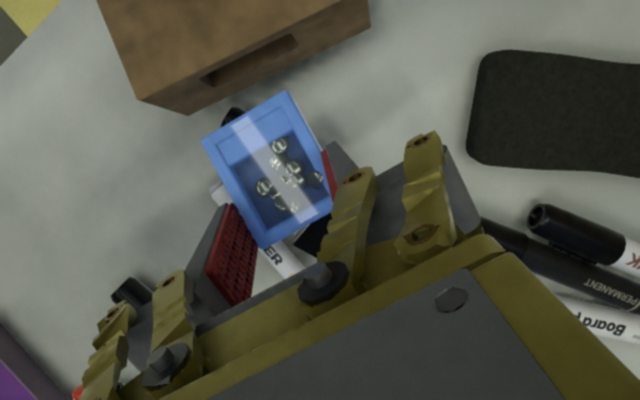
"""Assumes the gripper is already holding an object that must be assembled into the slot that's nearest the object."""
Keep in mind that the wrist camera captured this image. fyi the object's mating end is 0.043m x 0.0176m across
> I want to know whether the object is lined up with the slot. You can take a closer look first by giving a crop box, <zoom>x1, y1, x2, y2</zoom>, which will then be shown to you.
<zoom>70, 0, 360, 290</zoom>
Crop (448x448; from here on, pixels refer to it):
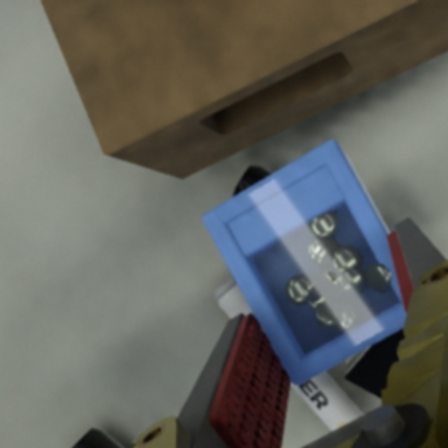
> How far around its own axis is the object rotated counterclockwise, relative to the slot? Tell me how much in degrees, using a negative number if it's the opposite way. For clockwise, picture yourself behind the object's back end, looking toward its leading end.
-3
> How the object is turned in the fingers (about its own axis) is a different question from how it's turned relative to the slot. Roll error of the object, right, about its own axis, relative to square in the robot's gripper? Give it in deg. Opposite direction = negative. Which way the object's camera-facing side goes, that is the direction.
+1
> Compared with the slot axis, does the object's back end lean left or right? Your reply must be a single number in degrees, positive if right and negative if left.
+6
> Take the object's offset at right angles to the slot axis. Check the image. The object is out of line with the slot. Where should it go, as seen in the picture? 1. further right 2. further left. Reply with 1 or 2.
1
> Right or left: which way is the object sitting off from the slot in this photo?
left
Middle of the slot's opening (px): (278, 95)
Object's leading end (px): (273, 180)
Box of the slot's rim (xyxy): [196, 50, 355, 135]
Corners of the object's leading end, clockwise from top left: (198, 215), (333, 135), (343, 148), (219, 221)
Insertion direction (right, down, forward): [-0.39, -0.92, 0.02]
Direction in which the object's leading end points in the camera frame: [-0.48, -0.88, 0.02]
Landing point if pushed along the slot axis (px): (243, 109)
